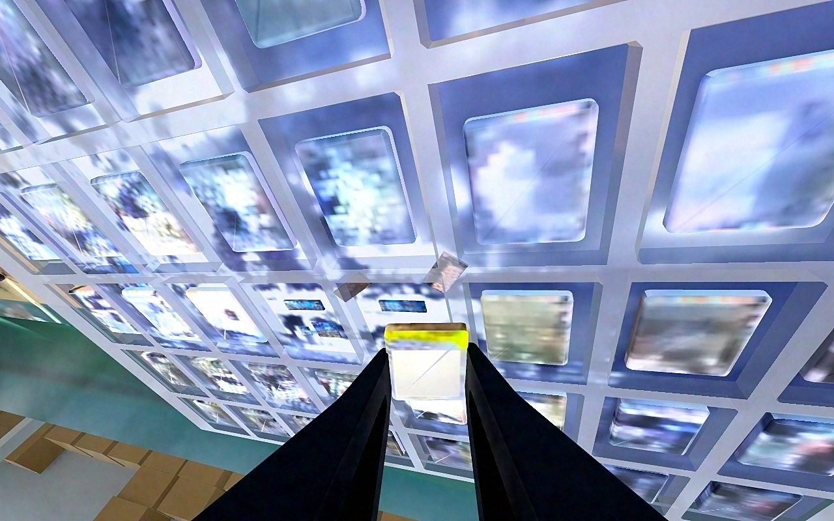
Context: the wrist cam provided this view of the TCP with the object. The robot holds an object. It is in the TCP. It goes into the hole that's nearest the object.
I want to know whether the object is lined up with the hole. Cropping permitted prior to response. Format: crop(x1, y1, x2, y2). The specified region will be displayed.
crop(330, 180, 600, 450)
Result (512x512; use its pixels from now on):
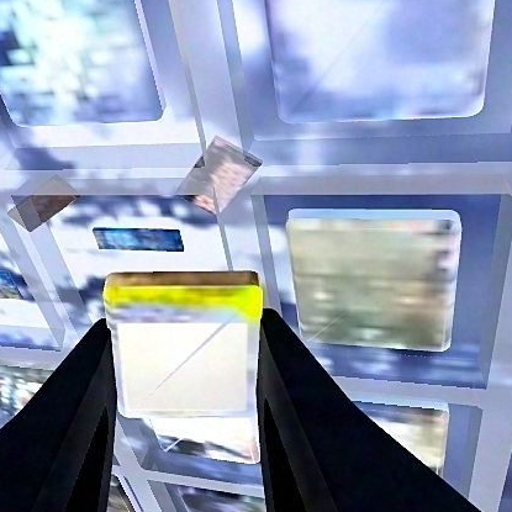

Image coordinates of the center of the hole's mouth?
(138, 287)

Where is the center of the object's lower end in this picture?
(185, 337)

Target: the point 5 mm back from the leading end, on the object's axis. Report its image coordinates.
(185, 358)

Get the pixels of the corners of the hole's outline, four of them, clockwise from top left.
(10, 194), (212, 194), (250, 368), (85, 353)

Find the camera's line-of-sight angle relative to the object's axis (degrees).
46°

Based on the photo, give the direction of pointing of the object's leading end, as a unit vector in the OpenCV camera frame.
[0.04, -0.49, 0.87]

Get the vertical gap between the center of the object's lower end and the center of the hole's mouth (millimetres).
5.8 mm

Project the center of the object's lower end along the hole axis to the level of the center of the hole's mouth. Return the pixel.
(192, 311)

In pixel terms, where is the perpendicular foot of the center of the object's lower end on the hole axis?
(129, 312)

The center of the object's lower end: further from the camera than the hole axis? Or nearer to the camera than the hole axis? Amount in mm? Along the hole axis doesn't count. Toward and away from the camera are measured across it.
further, 2.1 mm

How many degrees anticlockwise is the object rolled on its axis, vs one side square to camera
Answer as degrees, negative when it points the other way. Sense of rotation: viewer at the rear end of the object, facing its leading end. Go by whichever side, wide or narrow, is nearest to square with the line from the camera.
3

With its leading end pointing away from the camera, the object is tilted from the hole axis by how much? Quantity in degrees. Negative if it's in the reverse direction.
12

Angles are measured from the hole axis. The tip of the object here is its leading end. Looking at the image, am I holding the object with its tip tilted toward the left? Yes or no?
Yes

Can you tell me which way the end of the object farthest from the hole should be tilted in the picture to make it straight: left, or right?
Left

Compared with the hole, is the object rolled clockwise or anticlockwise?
clockwise

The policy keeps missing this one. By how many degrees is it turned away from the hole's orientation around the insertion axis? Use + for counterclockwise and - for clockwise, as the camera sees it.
-8°
